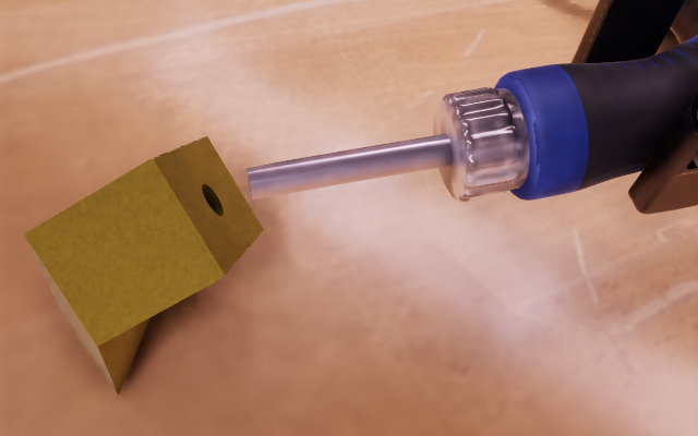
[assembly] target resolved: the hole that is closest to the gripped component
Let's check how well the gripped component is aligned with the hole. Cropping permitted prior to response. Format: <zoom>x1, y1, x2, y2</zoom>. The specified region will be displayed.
<zoom>130, 80, 360, 310</zoom>
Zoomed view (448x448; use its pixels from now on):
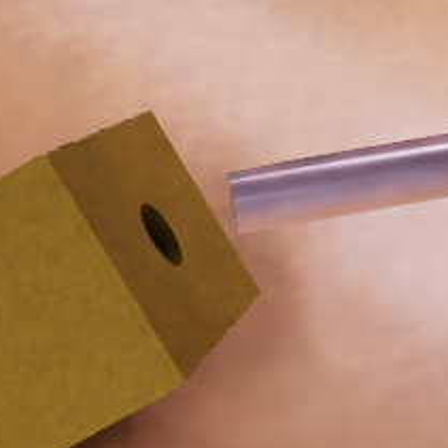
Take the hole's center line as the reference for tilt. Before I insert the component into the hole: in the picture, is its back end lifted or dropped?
Dropped
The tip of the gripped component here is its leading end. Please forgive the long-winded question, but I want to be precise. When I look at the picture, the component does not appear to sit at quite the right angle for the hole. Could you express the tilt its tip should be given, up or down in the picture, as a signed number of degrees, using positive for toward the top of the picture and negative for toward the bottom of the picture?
-20°
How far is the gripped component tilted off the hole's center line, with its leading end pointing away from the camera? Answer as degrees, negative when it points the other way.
-18
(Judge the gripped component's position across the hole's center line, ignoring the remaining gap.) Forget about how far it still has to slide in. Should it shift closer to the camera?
No
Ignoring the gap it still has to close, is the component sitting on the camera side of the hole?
Yes
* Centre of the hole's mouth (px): [161, 234]
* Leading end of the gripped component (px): [232, 203]
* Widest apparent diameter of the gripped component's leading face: 62 px
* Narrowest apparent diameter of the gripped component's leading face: 2 px
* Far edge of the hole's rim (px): [171, 228]
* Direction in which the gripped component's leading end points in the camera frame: [-0.97, 0.18, -0.16]
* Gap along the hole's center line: 11 mm
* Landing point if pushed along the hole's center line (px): [159, 244]
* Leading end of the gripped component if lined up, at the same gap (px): [233, 193]
